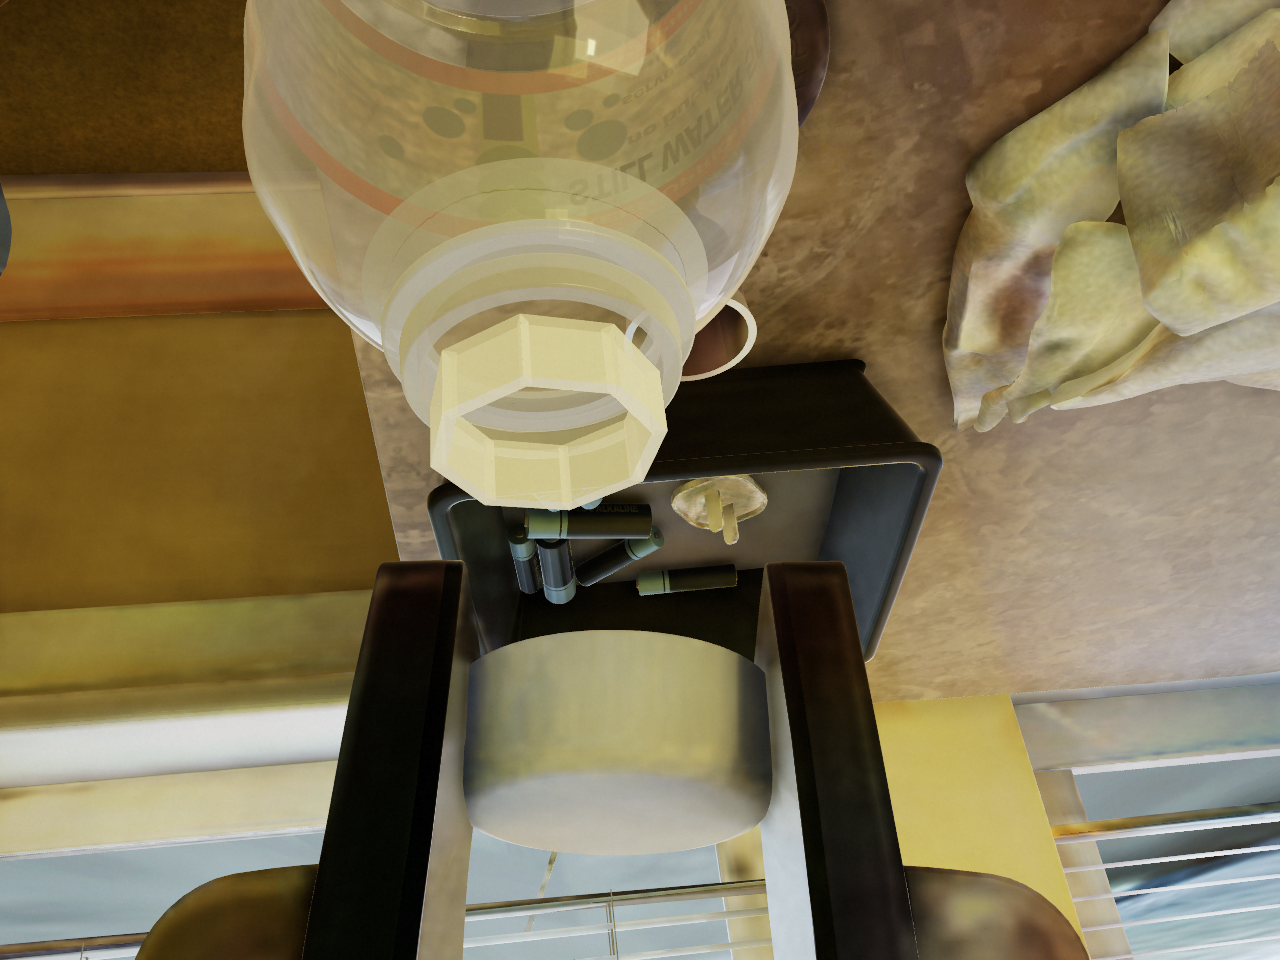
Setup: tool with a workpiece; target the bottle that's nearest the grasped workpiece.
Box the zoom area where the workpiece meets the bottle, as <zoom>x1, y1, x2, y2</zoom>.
<zoom>270, 290, 890, 910</zoom>
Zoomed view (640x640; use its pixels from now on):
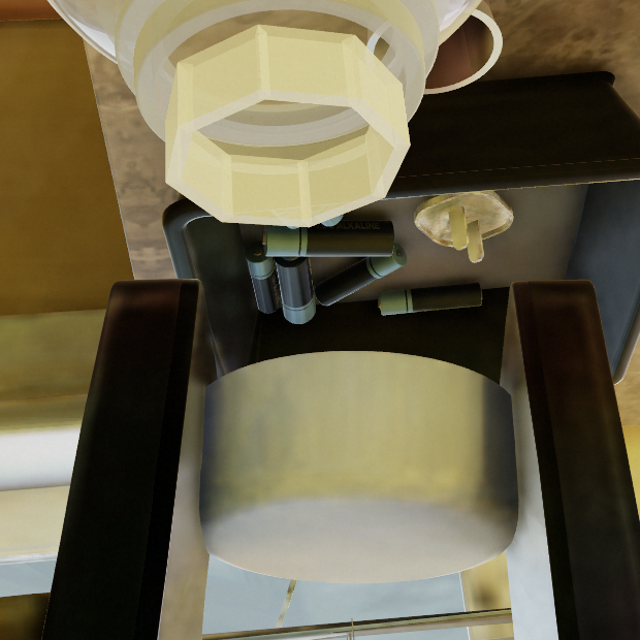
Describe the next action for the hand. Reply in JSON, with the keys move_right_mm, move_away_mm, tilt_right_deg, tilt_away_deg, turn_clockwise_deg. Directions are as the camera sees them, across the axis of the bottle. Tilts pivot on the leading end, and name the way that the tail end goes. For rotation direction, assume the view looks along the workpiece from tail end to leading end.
{"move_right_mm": -4.2, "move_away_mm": -5.4, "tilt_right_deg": 5, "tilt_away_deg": -1, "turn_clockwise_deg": 0}
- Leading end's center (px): (355, 418)
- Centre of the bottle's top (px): (287, 164)
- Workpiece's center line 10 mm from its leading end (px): (354, 533)
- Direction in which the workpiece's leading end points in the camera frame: [0.00, -0.84, 0.54]
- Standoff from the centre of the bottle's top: 23.4 mm
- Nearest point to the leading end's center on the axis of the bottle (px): (303, 397)
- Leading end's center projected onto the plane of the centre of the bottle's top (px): (334, 192)
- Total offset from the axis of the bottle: 6.8 mm
